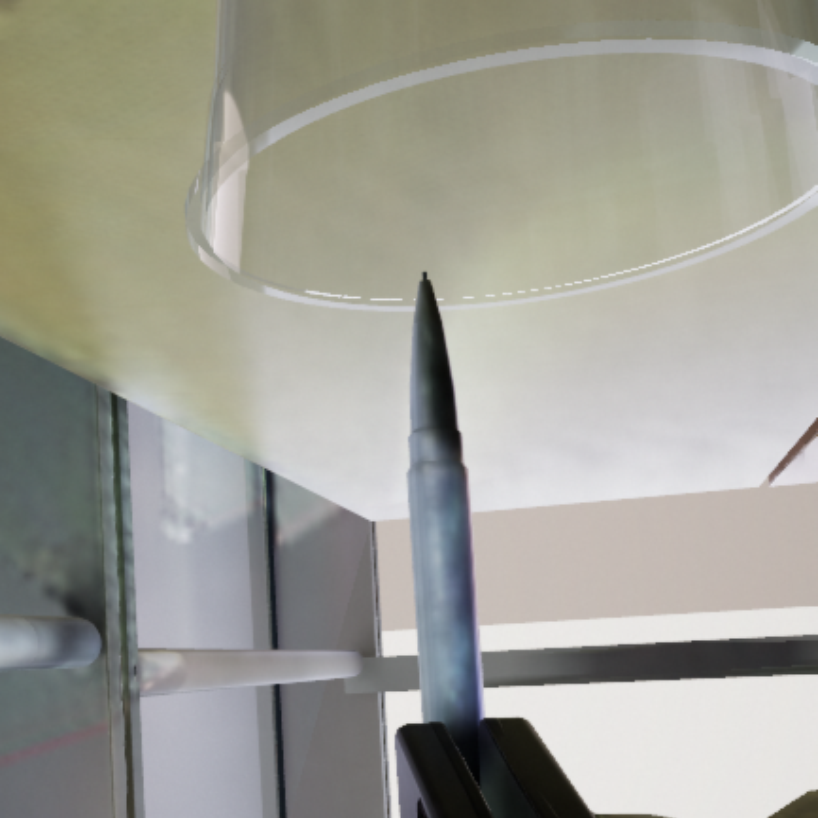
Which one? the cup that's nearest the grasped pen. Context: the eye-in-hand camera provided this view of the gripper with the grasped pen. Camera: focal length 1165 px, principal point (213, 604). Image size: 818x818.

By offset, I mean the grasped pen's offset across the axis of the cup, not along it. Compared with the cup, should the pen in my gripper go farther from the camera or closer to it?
It should go closer to the camera.
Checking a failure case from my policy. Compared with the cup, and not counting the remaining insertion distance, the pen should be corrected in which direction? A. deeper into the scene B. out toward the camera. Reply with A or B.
B
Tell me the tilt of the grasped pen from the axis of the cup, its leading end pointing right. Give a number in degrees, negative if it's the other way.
0
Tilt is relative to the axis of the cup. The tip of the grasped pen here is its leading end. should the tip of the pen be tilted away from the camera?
no
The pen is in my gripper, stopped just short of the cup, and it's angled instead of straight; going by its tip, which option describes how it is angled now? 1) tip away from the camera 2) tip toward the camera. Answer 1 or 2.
1
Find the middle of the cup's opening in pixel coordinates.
(508, 211)
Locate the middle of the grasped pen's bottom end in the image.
(424, 272)
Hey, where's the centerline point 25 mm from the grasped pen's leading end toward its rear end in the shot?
(434, 435)
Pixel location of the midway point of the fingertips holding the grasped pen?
(458, 784)
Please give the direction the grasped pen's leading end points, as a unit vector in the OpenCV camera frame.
[-0.04, -0.99, 0.10]
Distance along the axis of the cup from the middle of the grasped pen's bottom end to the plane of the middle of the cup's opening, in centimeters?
0.4 cm
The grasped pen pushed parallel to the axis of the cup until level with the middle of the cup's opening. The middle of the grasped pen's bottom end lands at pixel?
(422, 245)
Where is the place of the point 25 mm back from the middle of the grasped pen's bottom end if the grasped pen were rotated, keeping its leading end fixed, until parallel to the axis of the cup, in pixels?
(434, 436)
